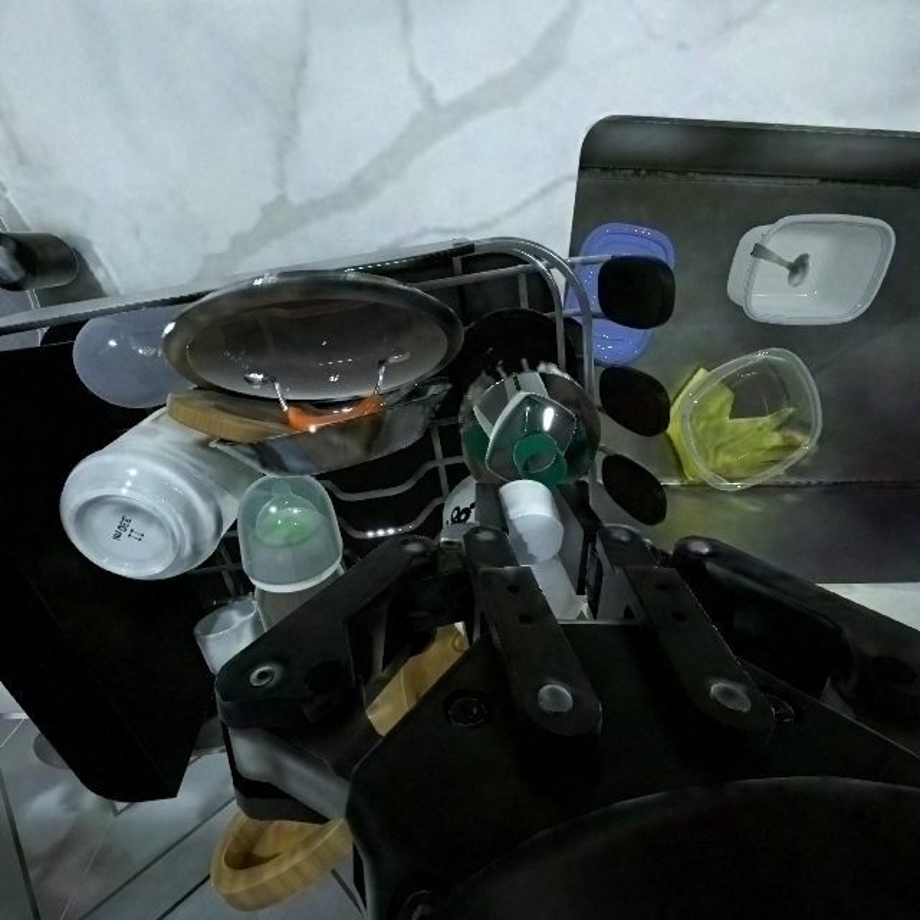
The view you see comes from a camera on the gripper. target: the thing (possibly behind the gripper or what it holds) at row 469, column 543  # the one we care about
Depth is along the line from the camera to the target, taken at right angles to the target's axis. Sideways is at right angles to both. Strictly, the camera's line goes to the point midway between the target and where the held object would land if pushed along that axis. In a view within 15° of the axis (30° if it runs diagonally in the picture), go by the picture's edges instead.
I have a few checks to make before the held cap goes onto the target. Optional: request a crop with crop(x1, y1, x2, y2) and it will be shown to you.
crop(390, 410, 570, 590)
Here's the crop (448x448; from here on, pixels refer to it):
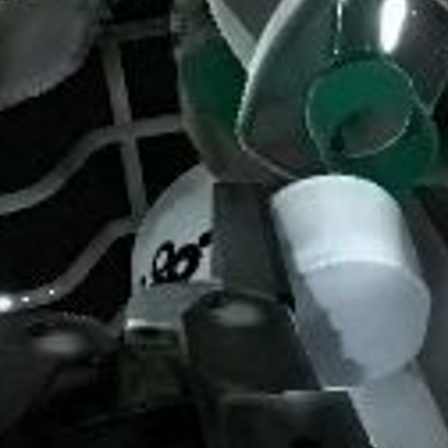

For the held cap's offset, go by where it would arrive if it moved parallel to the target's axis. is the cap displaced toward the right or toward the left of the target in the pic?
toward the left

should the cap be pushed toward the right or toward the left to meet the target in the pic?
toward the right

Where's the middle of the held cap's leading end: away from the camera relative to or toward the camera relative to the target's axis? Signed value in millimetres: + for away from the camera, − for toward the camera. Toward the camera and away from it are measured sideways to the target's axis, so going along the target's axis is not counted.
-9.6

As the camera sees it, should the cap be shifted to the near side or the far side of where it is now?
the far side

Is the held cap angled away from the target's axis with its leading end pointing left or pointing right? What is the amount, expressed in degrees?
3° right

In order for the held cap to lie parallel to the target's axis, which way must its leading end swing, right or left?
Left
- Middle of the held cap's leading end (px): (325, 241)
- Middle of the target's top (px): (381, 149)
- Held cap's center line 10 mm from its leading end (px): (337, 286)
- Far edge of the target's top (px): (399, 197)
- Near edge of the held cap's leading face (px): (299, 180)
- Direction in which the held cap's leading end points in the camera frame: [-0.05, -0.54, 0.84]
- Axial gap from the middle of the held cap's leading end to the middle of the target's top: 35.5 mm
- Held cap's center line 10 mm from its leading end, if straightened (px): (338, 279)
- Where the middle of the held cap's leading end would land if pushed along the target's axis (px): (290, 132)
